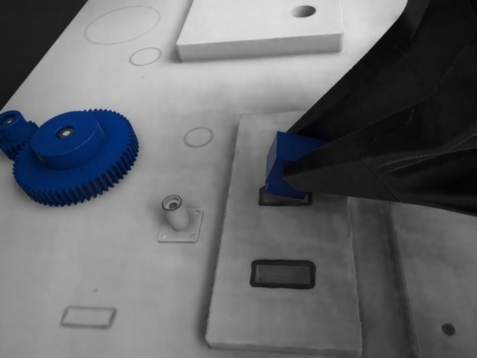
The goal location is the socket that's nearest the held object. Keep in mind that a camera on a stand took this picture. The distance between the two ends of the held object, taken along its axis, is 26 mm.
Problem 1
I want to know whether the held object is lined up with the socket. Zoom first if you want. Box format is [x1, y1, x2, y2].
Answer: [220, 110, 320, 210]
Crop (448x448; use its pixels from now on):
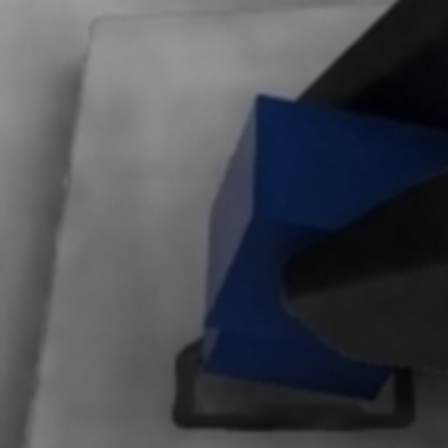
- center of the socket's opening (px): (294, 371)
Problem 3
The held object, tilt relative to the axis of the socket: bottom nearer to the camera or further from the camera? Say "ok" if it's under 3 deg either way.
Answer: further
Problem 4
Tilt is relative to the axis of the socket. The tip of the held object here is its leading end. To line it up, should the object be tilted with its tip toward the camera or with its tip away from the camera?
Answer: Tilt it 8° with its tip toward the camera.
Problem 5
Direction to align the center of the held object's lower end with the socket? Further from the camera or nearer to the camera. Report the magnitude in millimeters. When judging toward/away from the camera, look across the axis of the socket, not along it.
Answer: 0.0 mm
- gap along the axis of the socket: 3.2 mm
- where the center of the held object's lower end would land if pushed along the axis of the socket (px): (291, 371)
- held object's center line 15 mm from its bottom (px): (337, 257)
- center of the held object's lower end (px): (289, 349)
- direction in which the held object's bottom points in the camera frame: [-0.18, 0.54, 0.82]
